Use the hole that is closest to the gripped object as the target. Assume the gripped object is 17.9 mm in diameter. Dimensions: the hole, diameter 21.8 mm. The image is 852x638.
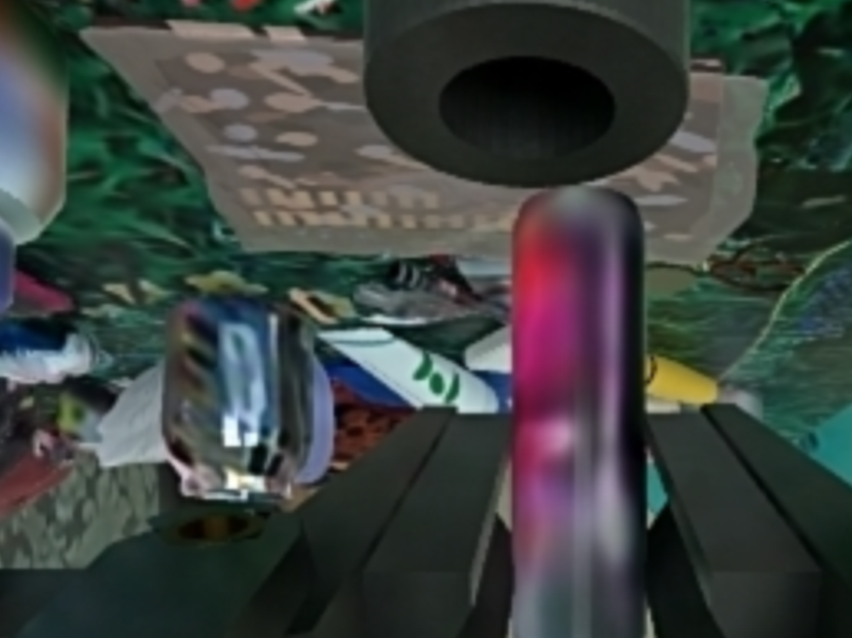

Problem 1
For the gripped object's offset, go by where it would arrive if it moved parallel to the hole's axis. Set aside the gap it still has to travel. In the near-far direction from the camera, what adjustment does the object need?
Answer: Move it nearer the camera.
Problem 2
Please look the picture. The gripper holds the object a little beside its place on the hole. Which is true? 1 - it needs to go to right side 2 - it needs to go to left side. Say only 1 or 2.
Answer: 2
